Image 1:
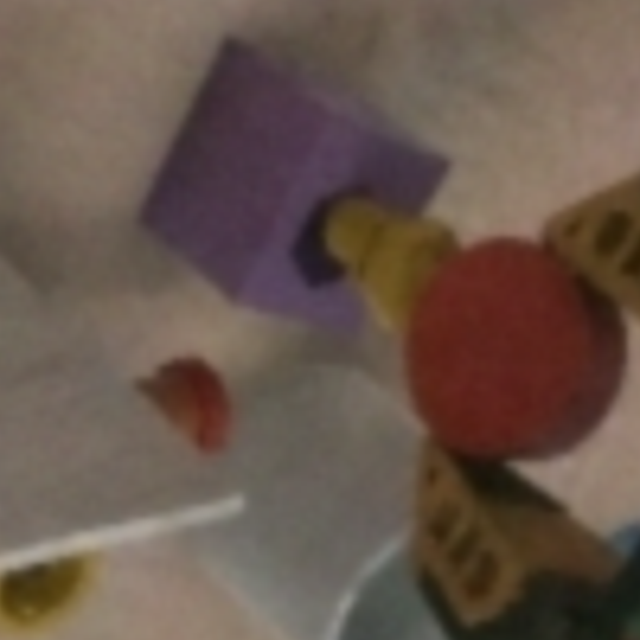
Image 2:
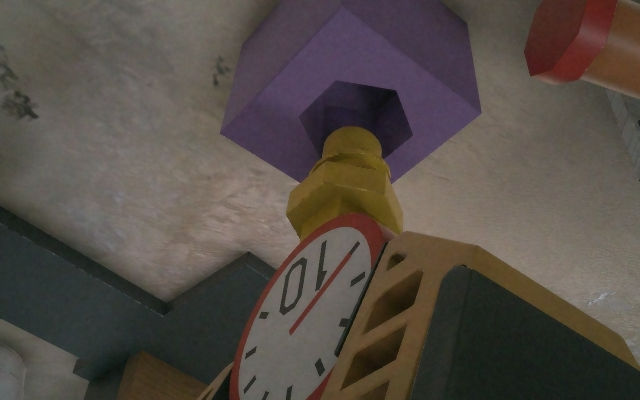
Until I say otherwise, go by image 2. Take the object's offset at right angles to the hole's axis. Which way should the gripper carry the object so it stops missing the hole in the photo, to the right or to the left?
It should carry it to the right.

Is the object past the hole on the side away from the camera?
Yes

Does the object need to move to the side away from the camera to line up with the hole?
No

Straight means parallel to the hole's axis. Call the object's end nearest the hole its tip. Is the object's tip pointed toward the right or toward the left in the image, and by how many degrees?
Toward the right, 2°

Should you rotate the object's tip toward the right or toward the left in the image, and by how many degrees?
Toward the left, 2°
